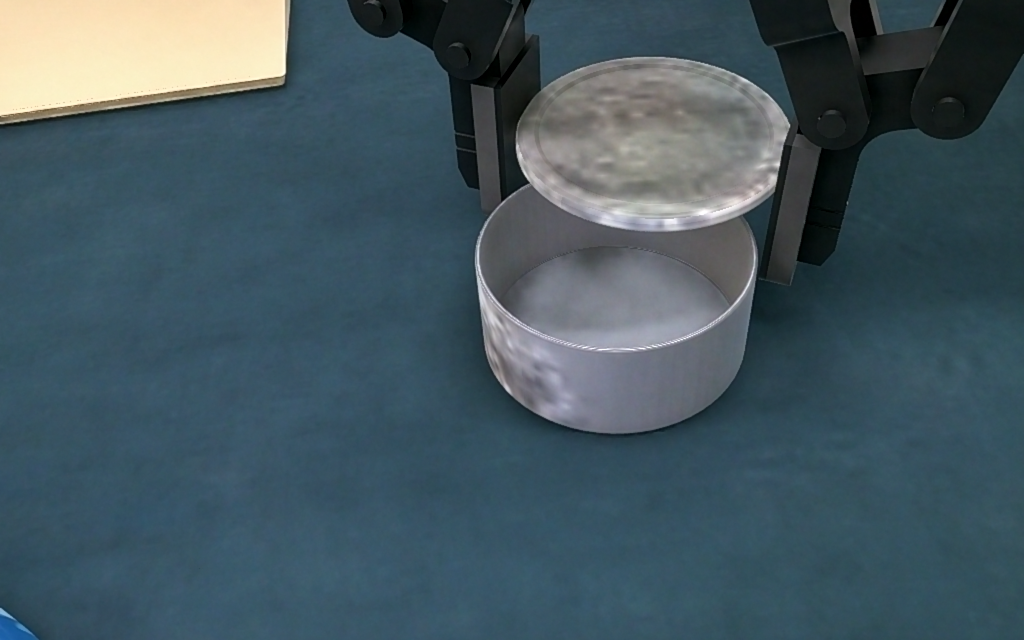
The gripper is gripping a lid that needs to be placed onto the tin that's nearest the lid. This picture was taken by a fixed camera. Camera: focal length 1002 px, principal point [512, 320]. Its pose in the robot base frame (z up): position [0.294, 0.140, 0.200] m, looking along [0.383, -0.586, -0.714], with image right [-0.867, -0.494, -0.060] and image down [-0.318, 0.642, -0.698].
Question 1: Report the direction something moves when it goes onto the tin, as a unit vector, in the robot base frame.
[0.00, 0.00, -1.00]
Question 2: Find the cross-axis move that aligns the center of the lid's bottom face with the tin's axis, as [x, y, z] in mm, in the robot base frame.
[-3.7, 25.9, 0.0]
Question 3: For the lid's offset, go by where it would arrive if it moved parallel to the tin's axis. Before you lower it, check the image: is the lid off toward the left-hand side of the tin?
No
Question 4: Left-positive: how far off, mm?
-7.0 mm
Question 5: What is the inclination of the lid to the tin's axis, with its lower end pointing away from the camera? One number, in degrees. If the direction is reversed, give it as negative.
0.5
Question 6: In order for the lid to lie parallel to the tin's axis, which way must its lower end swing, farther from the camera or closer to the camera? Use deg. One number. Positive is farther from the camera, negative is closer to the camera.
-0.5
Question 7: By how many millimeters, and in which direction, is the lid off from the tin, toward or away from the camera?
25.2 mm away from the camera
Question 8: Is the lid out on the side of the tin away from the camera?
Yes
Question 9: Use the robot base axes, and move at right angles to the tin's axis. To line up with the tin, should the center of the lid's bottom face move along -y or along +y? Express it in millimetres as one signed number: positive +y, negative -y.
25.9
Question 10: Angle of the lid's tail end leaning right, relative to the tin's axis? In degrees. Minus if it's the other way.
0.9
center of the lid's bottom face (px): [652, 142]
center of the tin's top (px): [614, 247]
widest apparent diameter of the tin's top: 281 px
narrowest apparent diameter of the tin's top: 186 px
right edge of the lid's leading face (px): [791, 145]
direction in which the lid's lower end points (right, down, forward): [0.05, 0.69, 0.72]
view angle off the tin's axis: 48.4°
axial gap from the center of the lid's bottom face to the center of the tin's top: 8.0 mm
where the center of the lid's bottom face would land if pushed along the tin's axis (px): [650, 172]
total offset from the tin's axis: 26.2 mm
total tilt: 1.0°
